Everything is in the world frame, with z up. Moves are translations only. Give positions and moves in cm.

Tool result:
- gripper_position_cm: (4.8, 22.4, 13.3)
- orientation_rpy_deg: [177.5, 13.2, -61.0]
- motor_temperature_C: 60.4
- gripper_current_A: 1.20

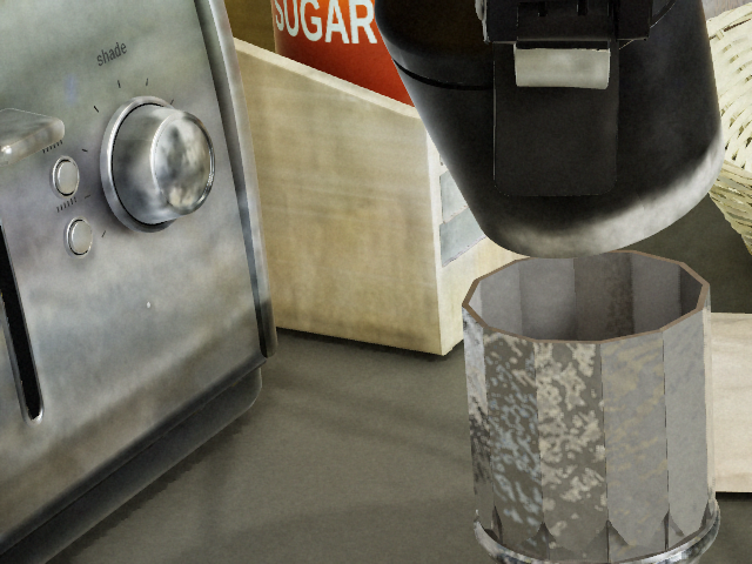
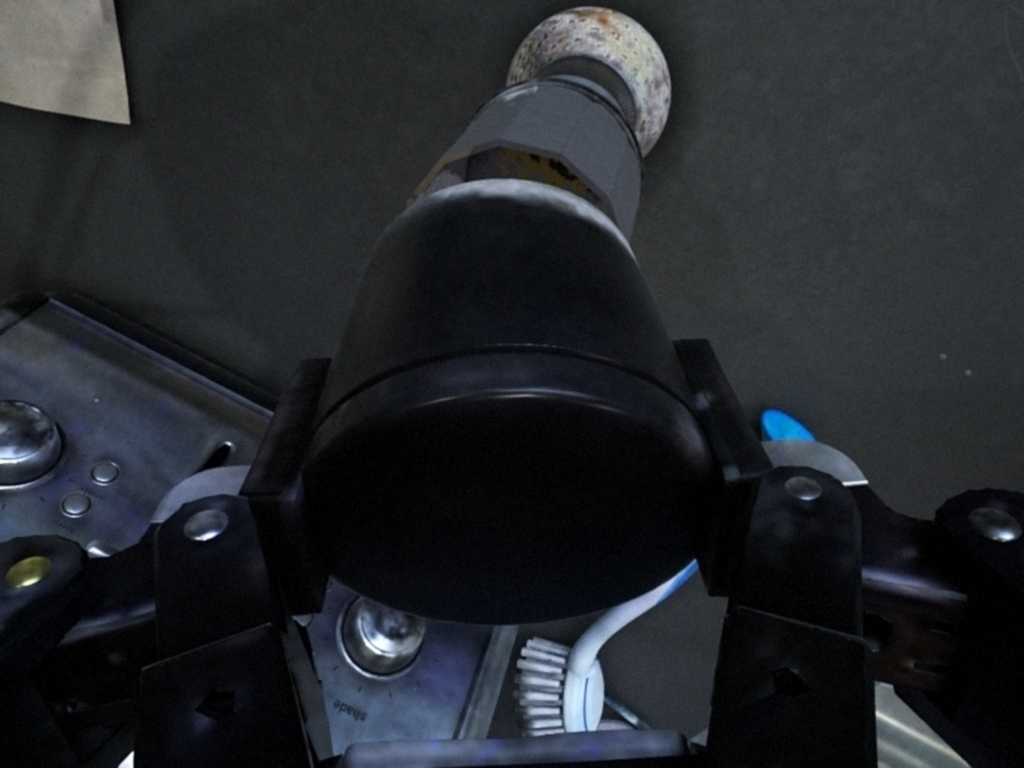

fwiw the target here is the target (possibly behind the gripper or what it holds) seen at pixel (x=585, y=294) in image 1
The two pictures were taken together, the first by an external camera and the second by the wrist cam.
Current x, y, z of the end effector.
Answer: (4.8, 22.4, 13.3)

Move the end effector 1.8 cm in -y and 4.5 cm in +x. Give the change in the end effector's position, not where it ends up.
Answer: (4.5, -1.8, 0.0)

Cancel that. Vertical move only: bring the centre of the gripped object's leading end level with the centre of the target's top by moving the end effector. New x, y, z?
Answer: (4.8, 22.4, 10.8)
